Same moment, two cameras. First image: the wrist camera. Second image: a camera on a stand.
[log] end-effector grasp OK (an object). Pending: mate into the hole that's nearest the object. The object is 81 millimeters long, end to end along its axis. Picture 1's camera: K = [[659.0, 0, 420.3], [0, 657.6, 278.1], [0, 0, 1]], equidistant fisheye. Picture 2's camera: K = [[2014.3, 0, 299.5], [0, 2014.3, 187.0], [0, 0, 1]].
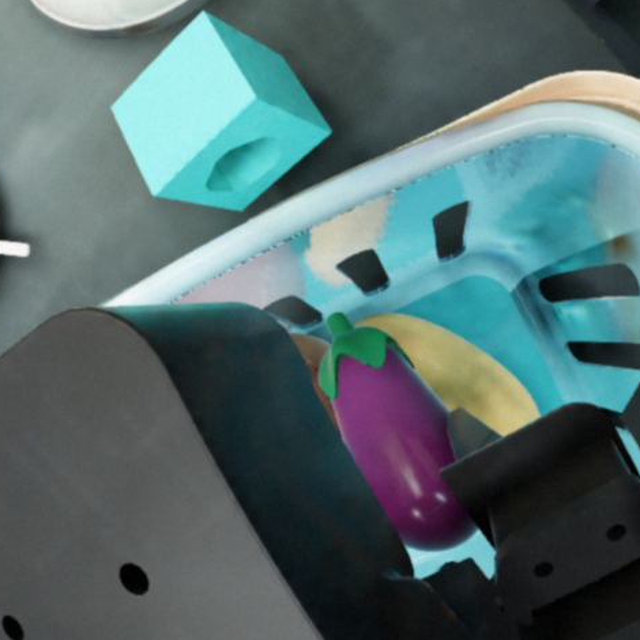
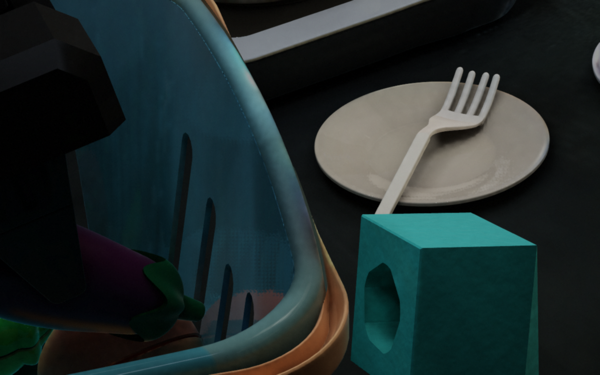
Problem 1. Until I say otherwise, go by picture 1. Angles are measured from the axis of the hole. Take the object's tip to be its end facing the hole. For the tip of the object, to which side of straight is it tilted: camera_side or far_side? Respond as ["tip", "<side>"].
["tip", "far_side"]

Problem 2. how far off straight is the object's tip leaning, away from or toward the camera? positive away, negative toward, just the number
+17°

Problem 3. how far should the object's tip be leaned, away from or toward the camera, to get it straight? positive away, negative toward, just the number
-17°

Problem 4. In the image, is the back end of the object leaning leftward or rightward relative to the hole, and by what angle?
Leftward, 3°

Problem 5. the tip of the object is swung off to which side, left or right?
right
